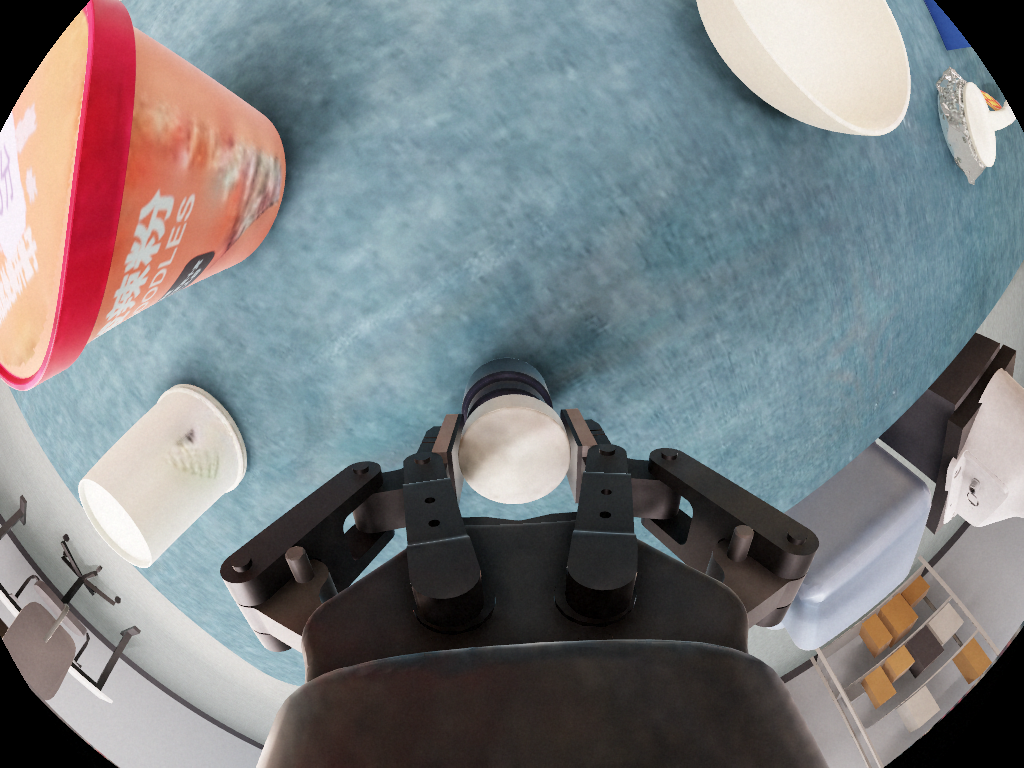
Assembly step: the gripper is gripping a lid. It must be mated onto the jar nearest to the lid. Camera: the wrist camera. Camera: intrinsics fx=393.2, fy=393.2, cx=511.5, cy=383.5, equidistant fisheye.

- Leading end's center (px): (513, 442)
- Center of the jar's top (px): (508, 429)
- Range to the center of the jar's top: 15.9 cm
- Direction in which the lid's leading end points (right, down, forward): [-0.03, -0.34, 0.94]
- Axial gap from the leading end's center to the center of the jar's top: 11 mm
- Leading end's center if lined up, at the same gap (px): (509, 443)
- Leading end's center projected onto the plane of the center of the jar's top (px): (512, 428)
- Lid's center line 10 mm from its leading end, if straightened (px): (515, 457)

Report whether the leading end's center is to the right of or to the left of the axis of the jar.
Right
